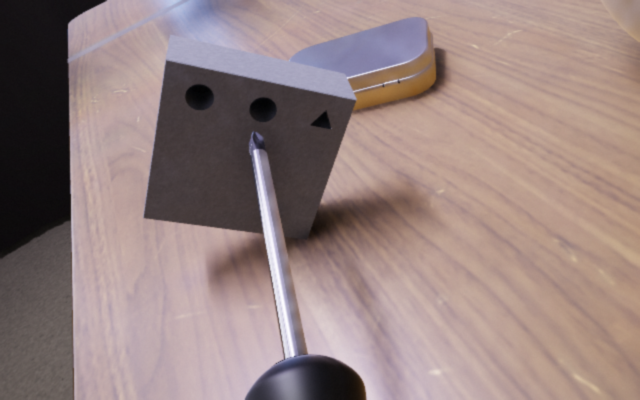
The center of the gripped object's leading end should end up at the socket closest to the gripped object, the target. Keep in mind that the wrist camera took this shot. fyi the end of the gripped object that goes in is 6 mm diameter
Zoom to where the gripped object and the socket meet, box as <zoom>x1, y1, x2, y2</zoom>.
<zoom>180, 80, 300, 200</zoom>
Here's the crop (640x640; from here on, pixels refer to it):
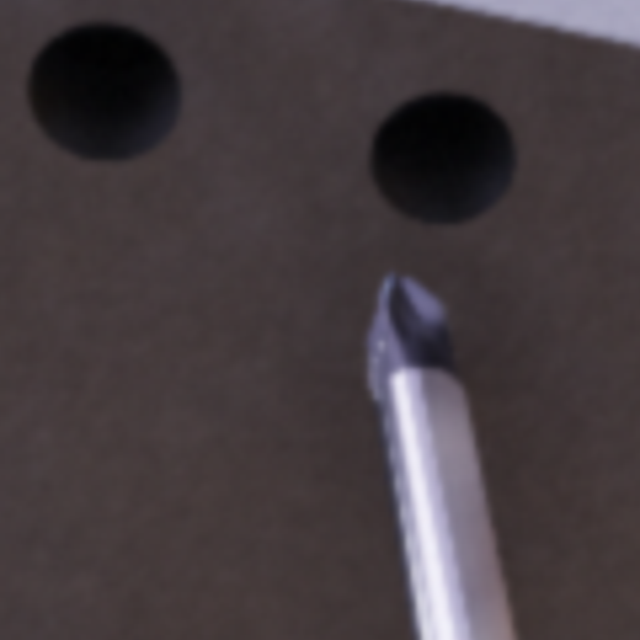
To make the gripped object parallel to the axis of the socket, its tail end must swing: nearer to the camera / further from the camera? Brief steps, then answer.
If it were straight, the gripped object would be seen about 29° from end-on
It's seen about 35° from end-on
Its tail end leans 35 - 29 = 6° further from the camera, so its leading end points nearer to the camera
So: Nearer
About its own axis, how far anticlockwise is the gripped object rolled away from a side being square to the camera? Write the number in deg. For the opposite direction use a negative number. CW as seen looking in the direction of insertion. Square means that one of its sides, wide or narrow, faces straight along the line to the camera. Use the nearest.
-21
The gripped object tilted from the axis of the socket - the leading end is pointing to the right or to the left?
Left
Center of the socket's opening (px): x=443, y=159
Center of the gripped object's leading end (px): x=397, y=284
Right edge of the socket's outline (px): x=516, y=151
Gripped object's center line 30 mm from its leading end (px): x=447, y=557
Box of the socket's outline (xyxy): [370, 93, 516, 224]
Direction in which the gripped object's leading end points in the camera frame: [-0.19, -0.66, 0.73]
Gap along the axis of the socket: 18.2 mm
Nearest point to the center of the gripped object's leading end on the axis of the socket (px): x=460, y=278
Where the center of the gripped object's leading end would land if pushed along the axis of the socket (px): x=384, y=164
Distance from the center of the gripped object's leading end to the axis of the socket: 4.4 mm
